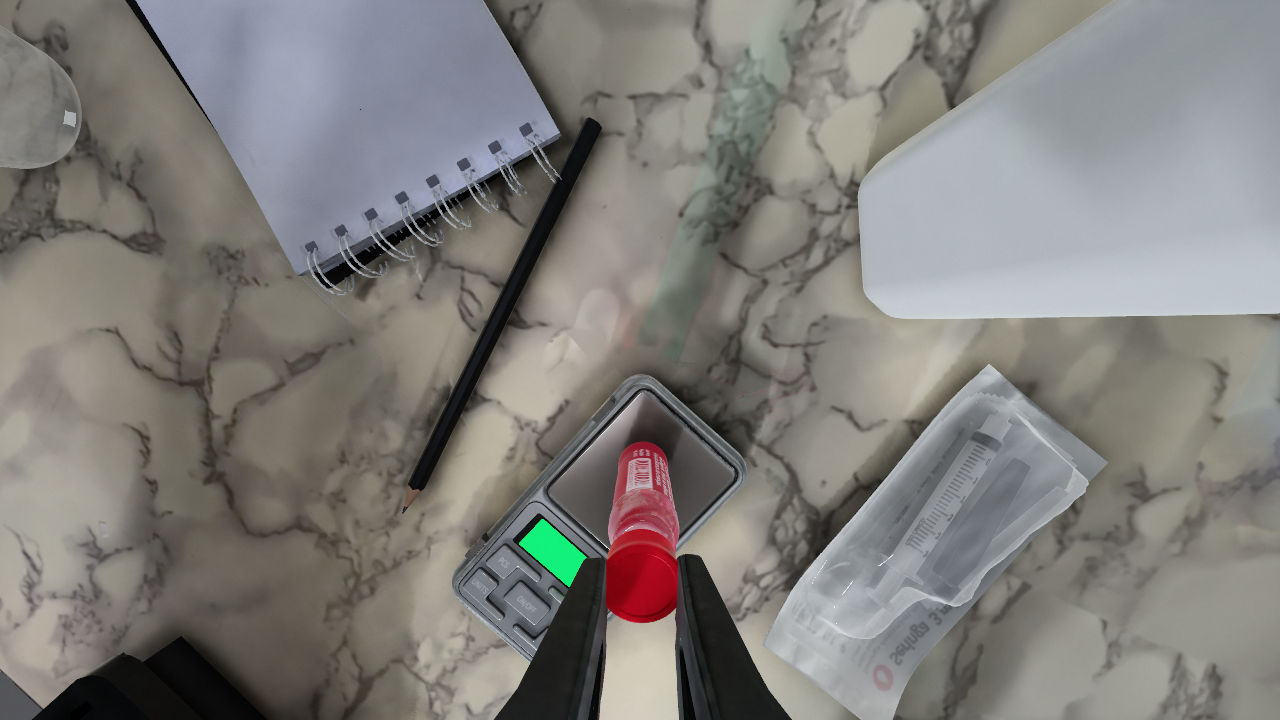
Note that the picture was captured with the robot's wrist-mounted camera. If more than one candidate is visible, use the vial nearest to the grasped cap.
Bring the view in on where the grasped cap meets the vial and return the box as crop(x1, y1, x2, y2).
crop(580, 510, 700, 630)
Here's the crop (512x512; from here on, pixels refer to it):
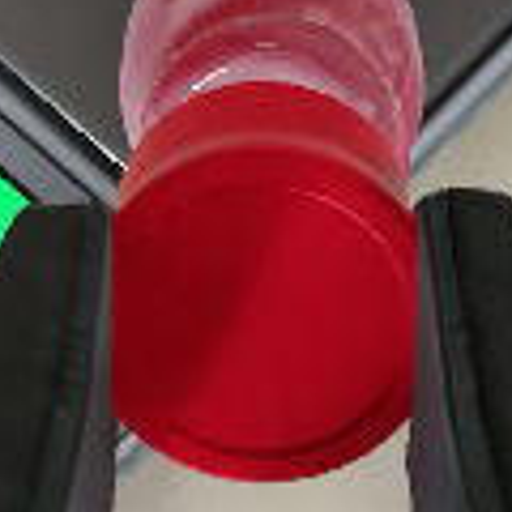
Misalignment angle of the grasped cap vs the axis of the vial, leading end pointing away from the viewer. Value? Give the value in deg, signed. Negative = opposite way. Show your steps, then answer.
Leading end at [263, 214]
10 mm back along its center line: [263, 338]
If it were straight, that would be at [263, 328]
The difference has a component of 10.0 px away from the viewer
At about 19.23 px/mm, that's 10.0 / 19.23 = 0.5 mm
Its back end leans asin(0.5 / 10) = 3° that way, so its leading end points toward the viewer
Final answer: -3
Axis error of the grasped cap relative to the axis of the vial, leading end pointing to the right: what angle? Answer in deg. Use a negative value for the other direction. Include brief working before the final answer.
Leading end at [263, 214]
10 mm back along its center line: [263, 338]
If it were straight, that would be at [263, 328]
The difference has a component of 0.1 px to the left
At about 20.37 px/mm, that's 0.1 / 20.37 = 0.0 mm
Its back end leans asin(0.0 / 10) = 0° that way
Final answer: 0
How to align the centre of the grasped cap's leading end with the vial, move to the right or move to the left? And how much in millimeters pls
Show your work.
Leading end at [263, 214], vial at [272, 170]
Gap along the axis ≈ 3.9 mm
Pushed straight on, it lands at [263, 175]
Its miss has a component of 9.7 px to the left
Scale that way ≈ 17.66 px/mm
Offset = 9.7 / 17.66 = 0.5 mm
Final answer: 0.5 mm right
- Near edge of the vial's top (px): [272, 37]
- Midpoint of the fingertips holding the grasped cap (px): [263, 271]
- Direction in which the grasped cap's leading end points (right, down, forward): [0.00, -0.15, 0.99]
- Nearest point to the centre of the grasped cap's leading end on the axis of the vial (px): [273, 209]
